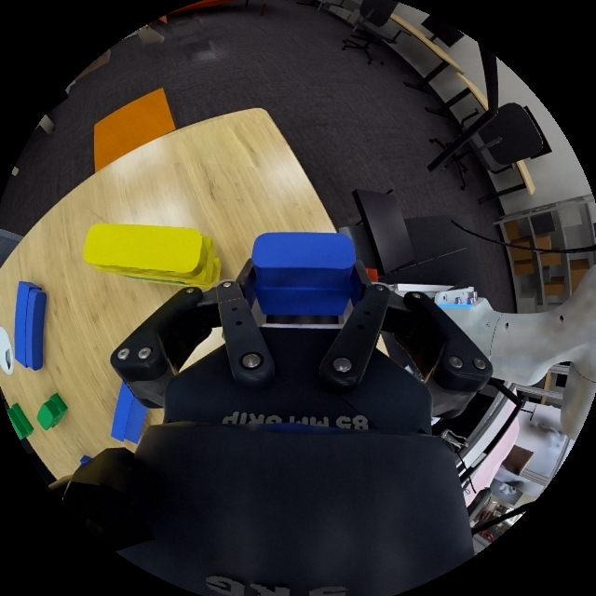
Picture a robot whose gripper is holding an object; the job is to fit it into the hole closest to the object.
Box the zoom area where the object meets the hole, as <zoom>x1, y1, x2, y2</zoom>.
<zoom>240, 200, 380, 340</zoom>
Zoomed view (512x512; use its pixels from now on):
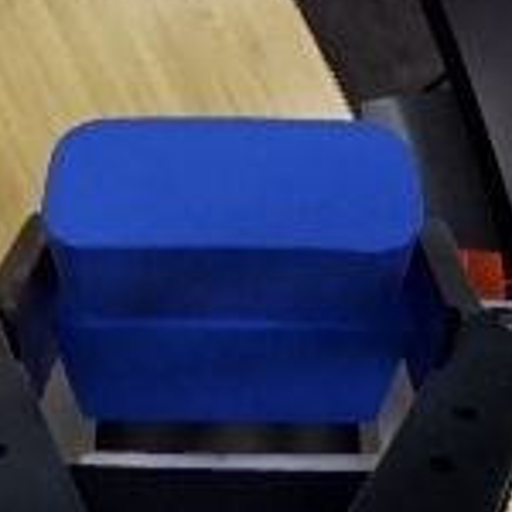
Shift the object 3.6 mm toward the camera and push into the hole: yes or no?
No. Tilt the object's tail end 3° away from the camera, pivoting on its leading end. Then make that move, and slide it straight in.
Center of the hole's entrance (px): (229, 384)
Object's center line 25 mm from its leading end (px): (231, 293)
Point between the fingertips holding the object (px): (232, 257)
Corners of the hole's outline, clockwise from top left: (90, 320), (368, 324), (381, 454), (75, 450)
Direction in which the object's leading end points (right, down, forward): [0.02, 0.48, 0.88]
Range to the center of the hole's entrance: 17.7 cm
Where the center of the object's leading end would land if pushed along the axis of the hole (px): (230, 370)
